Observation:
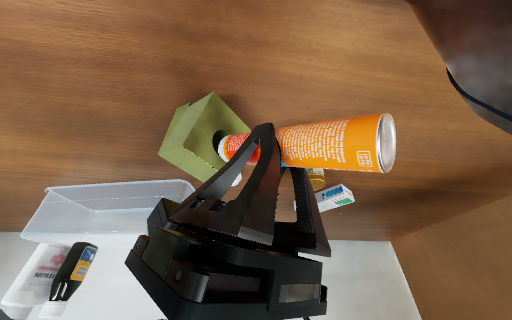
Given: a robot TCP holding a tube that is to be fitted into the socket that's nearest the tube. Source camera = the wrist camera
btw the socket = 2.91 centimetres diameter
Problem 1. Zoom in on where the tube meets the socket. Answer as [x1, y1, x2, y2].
[200, 60, 370, 230]
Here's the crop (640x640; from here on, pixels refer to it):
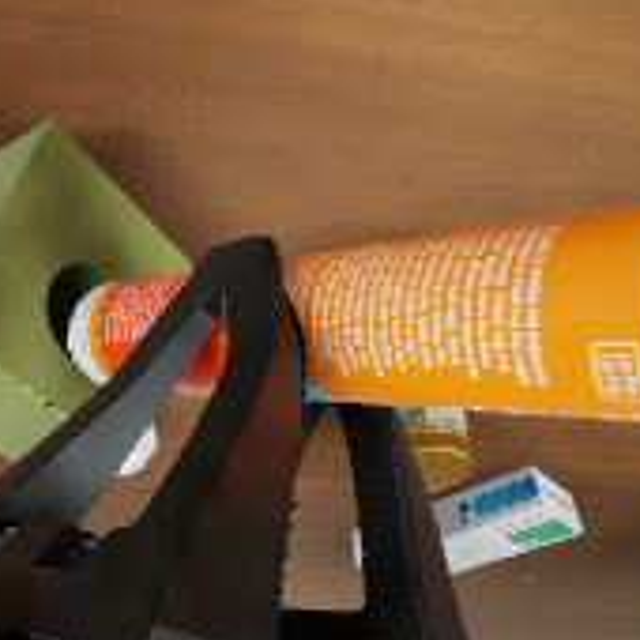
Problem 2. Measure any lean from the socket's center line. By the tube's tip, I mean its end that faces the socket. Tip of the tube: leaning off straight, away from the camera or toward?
Away
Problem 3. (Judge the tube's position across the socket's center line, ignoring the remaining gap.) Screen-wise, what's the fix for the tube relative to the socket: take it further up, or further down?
Take it further up on the screen.
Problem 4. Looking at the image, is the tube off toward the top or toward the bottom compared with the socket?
It's off toward the bottom of the image.
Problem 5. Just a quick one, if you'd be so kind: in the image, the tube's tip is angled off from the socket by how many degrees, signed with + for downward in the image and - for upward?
-6°
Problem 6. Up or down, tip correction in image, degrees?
Down 6°
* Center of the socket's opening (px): [91, 315]
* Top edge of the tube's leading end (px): [102, 283]
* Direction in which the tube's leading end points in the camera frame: [-0.66, -0.02, 0.75]
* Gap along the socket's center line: 7 mm
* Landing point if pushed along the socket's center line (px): [96, 339]
